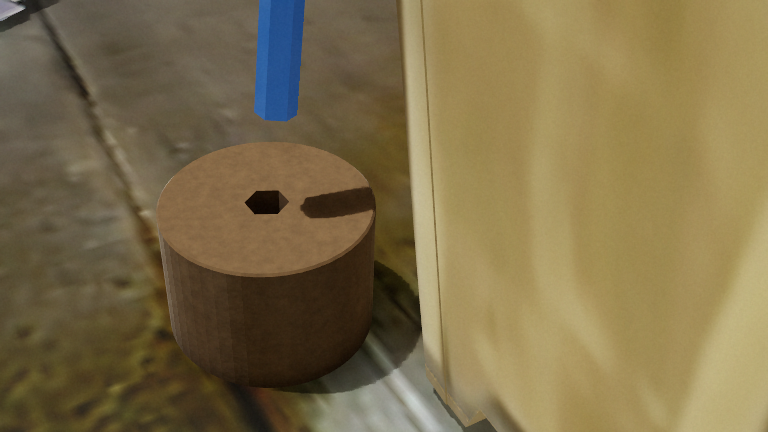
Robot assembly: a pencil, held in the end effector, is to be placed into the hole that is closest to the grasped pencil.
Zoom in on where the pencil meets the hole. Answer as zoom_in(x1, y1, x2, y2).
zoom_in(150, 0, 480, 330)
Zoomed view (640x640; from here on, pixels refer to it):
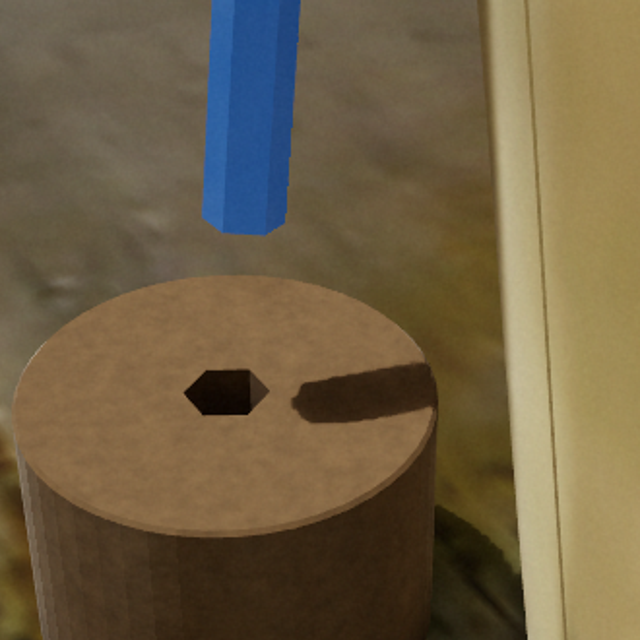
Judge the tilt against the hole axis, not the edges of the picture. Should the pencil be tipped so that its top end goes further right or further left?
left
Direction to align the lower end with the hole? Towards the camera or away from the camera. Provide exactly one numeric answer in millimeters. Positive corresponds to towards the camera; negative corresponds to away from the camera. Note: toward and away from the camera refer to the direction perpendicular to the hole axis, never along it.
-1
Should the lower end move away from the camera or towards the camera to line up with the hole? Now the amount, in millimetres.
away, 1 mm
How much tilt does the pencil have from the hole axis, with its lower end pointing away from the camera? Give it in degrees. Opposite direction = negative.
-10
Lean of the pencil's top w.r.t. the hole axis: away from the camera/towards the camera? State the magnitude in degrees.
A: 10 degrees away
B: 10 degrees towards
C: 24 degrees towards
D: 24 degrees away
A
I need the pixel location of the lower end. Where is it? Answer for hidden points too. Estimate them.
(243, 220)
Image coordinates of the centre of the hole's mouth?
(226, 392)
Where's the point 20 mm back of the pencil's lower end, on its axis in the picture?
(253, 49)
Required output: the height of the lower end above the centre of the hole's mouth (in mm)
25 mm
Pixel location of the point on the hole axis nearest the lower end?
(217, 215)
